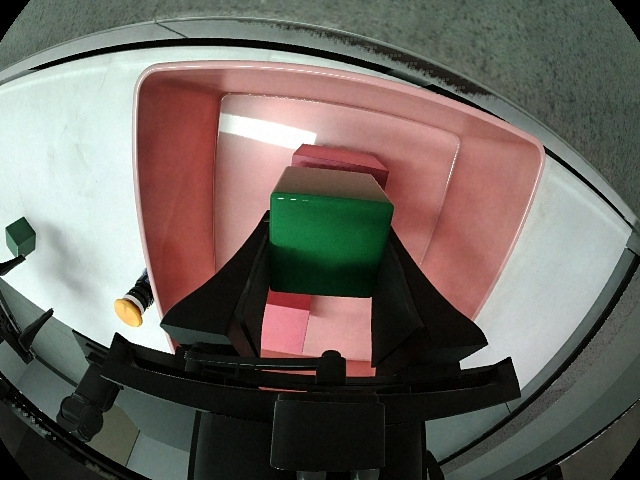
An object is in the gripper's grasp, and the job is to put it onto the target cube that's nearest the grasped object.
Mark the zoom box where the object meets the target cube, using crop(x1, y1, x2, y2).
crop(220, 90, 410, 280)
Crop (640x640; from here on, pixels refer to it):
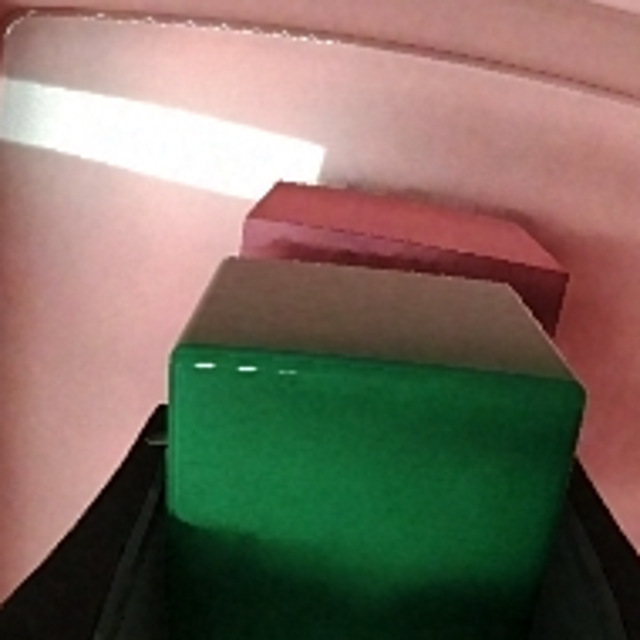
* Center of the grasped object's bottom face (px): [353, 401]
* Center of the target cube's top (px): [381, 394]
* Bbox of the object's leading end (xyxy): [209, 253, 514, 532]
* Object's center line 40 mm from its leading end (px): [360, 514]
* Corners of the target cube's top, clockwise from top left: [242, 213], [572, 271], [497, 554], [206, 510]
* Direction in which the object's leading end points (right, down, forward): [0.00, -0.48, 0.88]
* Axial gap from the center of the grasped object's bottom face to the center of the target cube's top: 12.1 mm
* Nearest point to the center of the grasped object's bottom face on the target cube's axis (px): [383, 418]
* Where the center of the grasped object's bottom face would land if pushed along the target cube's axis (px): [353, 379]
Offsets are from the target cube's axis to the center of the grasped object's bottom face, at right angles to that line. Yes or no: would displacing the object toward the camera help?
No
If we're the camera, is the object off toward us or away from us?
toward us
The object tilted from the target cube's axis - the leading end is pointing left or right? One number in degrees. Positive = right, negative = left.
-1
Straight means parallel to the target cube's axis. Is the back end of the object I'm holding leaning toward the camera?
No.
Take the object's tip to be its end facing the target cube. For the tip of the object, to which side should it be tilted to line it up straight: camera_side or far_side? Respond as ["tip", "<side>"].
["tip", "far_side"]
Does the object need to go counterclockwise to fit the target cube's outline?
No
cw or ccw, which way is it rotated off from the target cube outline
ccw
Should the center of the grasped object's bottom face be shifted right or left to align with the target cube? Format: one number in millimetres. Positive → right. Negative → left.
+4.9
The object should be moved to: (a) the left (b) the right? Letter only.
b
